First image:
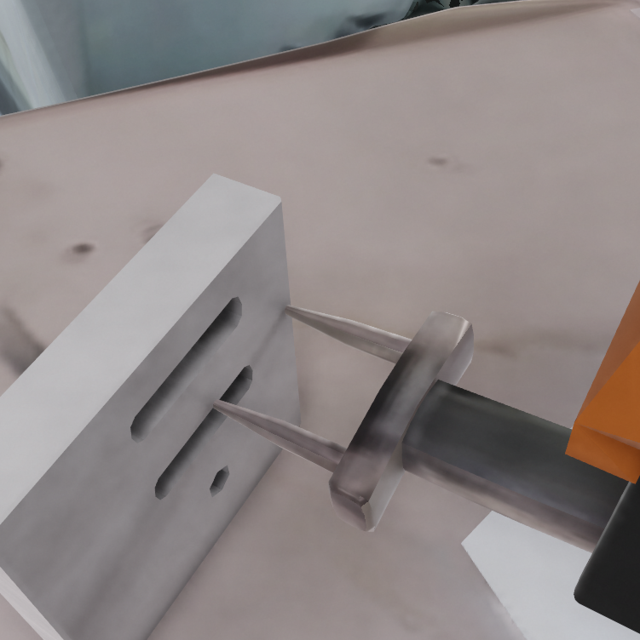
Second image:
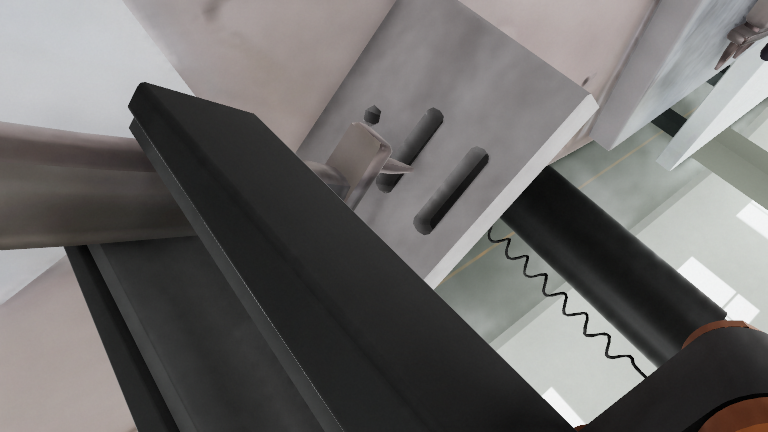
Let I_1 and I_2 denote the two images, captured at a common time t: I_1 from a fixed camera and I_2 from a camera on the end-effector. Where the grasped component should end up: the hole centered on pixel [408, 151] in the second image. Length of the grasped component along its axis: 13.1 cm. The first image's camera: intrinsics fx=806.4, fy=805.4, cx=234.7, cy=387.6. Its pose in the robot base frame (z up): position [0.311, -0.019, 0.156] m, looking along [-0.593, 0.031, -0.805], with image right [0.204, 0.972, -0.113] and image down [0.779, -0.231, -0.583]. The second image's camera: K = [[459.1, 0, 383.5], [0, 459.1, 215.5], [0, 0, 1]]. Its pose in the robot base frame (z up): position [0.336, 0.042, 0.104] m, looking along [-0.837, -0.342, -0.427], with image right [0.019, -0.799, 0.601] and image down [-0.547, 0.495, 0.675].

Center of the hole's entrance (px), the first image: [206, 430]
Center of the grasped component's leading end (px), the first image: [251, 354]
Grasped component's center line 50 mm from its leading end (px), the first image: [522, 460]
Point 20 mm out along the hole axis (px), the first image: [302, 479]
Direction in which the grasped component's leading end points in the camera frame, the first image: [-0.81, -0.34, 0.47]
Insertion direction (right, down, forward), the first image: [-0.82, -0.40, 0.40]
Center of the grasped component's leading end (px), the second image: [388, 200]
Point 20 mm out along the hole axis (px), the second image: [371, 139]
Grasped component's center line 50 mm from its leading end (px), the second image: [274, 197]
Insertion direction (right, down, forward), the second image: [0.54, 0.05, 0.84]
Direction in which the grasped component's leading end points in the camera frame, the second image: [0.49, -0.02, 0.87]
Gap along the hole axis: 0.3 mm
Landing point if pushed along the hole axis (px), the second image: [388, 200]
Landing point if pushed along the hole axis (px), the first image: [250, 353]

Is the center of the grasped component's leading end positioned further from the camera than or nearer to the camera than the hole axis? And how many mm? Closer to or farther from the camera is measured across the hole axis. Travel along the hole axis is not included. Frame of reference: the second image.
Further, 3.1 mm

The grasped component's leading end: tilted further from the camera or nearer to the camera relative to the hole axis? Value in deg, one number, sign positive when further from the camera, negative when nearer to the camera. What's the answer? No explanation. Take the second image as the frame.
5

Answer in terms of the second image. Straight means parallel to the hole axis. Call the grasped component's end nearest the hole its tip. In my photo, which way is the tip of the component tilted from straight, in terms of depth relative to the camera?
Away from the camera

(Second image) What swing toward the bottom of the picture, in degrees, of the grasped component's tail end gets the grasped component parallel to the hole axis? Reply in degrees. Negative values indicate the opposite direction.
-3

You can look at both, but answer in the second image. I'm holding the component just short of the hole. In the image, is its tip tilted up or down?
Up

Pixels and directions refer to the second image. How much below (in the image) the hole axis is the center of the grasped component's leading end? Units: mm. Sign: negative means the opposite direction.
15.8
